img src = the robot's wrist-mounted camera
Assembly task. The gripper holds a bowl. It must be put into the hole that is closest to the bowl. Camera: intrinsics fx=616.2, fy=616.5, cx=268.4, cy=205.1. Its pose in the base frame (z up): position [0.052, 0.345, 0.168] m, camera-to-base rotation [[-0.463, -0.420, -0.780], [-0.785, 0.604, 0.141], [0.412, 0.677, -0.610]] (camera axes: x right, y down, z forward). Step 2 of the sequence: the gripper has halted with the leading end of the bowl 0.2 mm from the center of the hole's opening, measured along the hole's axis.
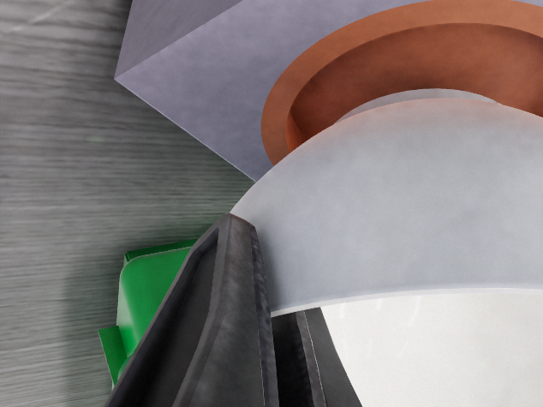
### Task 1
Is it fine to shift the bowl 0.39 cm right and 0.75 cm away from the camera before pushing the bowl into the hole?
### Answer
No. That move goes the wrong way. Move the bowl 0.39 cm right and 0.75 cm towards the camera. Then slide it straight in.

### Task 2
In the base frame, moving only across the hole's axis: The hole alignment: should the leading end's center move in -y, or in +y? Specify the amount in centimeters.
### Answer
-y, 0.49 cm

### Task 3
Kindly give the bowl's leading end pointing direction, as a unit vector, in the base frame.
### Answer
[-0.06, -0.49, -0.87]

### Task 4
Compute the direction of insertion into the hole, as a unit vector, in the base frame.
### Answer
[-0.06, -0.48, -0.87]

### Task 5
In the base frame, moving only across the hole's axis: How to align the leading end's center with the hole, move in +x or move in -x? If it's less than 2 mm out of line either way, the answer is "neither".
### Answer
+x
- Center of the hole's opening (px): (431, 134)
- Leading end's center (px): (418, 153)
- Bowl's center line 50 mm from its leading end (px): (431, 323)
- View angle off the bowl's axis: 54.9 degrees
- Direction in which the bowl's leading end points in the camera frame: [0.06, -0.86, 0.51]
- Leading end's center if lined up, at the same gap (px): (431, 135)
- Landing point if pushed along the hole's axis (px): (418, 152)
